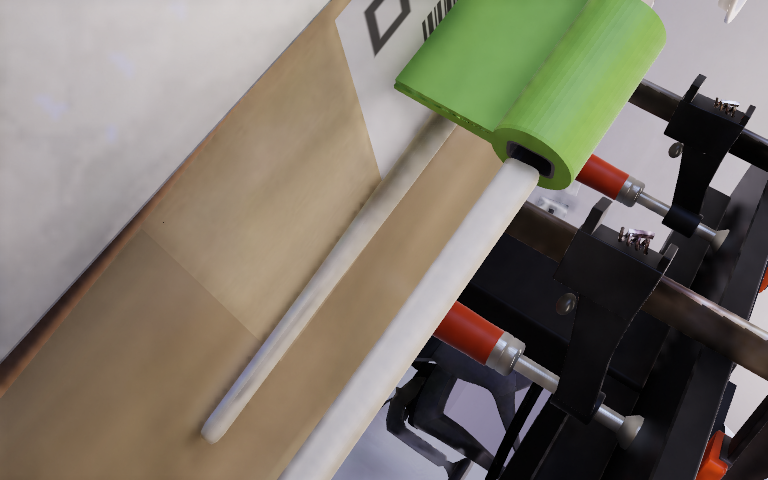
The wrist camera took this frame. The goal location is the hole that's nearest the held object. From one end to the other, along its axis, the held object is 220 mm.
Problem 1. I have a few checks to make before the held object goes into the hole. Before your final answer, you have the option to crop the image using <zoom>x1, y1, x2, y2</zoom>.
<zoom>360, 100, 570, 310</zoom>
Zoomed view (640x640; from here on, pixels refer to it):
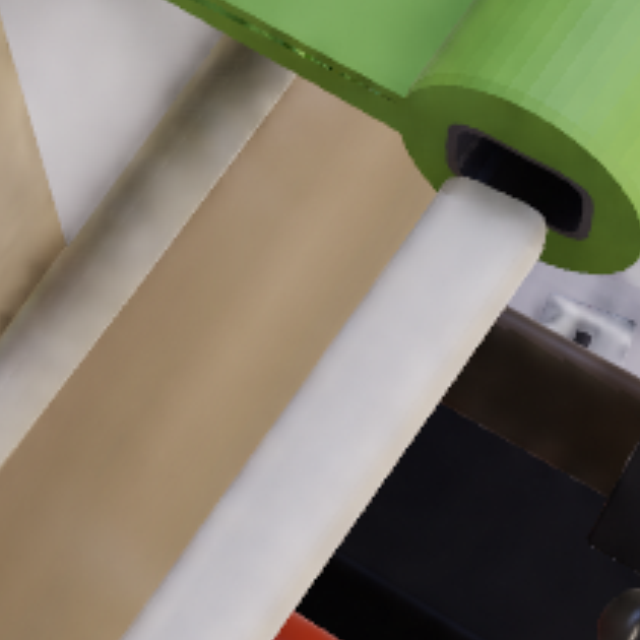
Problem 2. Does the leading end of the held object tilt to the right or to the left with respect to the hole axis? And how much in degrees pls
0°
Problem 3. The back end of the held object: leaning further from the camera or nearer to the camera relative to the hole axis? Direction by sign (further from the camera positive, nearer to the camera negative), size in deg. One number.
-12
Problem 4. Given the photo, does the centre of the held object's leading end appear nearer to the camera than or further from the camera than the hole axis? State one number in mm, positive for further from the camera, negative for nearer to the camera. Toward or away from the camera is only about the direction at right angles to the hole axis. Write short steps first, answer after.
Leading end at (496, 212), hole at (518, 182)
Gap along the axis ≈ 1.9 mm
Pushed straight in, it lands at (517, 183)
Its miss has a component of 1.6 px further from the camera
Scale that way ≈ 9.36 px/mm
Offset = 1.6 / 9.36 = 0.2 mm
=> 0.2
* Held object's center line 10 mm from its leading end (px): (396, 357)
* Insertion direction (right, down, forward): [0.58, -0.77, 0.26]
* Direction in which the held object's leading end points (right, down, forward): [0.54, -0.70, 0.46]
